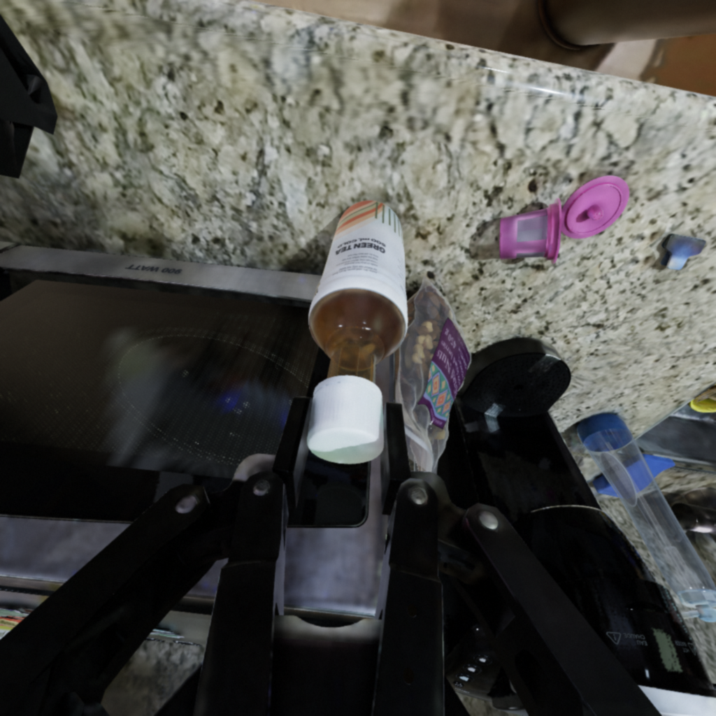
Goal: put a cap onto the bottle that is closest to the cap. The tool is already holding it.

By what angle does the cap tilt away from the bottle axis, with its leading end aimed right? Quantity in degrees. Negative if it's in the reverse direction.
-2
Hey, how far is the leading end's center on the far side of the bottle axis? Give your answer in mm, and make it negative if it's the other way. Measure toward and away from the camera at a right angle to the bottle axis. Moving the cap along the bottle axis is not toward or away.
-15.8
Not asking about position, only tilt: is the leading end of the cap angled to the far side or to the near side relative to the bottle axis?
Near side
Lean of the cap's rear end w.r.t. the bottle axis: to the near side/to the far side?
Far side
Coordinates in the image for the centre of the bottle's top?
(350, 391)
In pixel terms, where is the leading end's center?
(347, 396)
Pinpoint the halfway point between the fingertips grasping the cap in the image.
(347, 413)
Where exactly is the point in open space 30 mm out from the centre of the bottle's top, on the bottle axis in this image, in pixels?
(344, 443)
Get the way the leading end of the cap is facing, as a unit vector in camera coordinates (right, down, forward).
[0.05, -0.75, 0.66]
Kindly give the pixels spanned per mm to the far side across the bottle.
1.3
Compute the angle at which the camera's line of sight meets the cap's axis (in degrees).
56°
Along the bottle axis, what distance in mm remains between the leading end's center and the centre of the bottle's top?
16.4 mm
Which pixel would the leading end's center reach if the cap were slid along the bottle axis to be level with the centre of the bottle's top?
(351, 369)
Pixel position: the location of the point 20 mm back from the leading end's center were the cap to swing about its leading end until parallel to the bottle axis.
(342, 436)
